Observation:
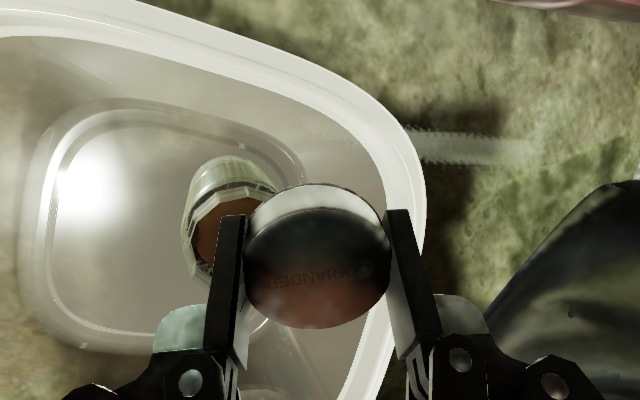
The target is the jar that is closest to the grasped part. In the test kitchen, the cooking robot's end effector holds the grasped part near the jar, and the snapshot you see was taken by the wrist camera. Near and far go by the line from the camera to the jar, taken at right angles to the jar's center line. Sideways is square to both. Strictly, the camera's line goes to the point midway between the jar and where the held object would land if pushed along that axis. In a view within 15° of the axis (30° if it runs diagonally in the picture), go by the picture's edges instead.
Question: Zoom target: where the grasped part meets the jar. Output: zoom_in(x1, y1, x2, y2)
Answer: zoom_in(100, 30, 470, 400)
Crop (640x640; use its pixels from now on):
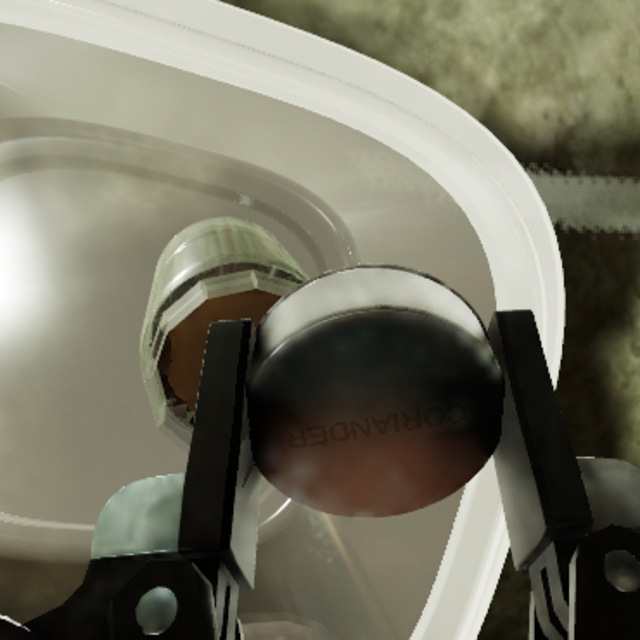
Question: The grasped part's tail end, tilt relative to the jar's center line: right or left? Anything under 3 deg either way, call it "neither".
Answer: left
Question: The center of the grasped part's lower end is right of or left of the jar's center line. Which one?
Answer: right
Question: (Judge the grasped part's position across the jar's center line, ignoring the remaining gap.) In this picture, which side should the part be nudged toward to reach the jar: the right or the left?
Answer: It should be nudged toward the left.
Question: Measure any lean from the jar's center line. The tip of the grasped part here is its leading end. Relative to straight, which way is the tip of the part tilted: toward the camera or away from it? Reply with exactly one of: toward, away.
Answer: toward
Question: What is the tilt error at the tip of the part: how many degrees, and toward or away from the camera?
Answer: 7° toward the camera
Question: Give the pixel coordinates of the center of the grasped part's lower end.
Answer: (370, 373)
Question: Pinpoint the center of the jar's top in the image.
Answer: (251, 378)
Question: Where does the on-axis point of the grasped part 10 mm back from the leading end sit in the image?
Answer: (374, 407)
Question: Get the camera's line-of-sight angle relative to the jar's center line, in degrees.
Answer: 22
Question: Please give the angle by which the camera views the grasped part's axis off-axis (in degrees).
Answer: 35
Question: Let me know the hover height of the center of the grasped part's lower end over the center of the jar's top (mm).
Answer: 9.6
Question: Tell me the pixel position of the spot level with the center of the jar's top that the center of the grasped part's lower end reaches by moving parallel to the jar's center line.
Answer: (357, 355)
